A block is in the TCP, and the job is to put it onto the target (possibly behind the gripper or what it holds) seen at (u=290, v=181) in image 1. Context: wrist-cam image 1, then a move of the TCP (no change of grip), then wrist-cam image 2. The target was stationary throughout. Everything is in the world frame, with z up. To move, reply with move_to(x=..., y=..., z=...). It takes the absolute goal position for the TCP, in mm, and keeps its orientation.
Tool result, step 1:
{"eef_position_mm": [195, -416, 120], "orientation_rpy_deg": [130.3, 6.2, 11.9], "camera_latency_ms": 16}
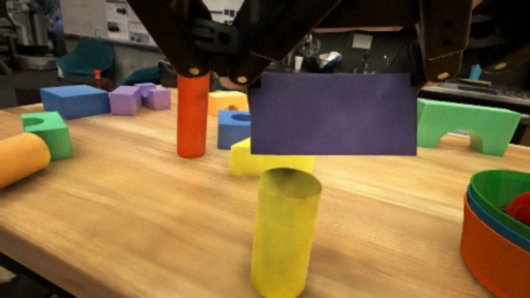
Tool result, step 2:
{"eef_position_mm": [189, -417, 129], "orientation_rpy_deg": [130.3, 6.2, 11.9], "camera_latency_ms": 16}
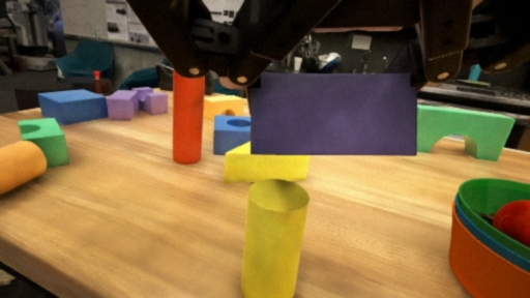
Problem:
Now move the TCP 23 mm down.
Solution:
move_to(x=189, y=-417, z=106)

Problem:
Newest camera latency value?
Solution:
16 ms

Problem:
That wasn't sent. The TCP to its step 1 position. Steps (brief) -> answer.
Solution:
Now at [189, -417, 129]
Move by [6, 1, -9]
x: 189 + 6 = 195
y: -417 + 1 = -416
z: 129 - 9 = 120
Answer: move_to(x=195, y=-416, z=120)
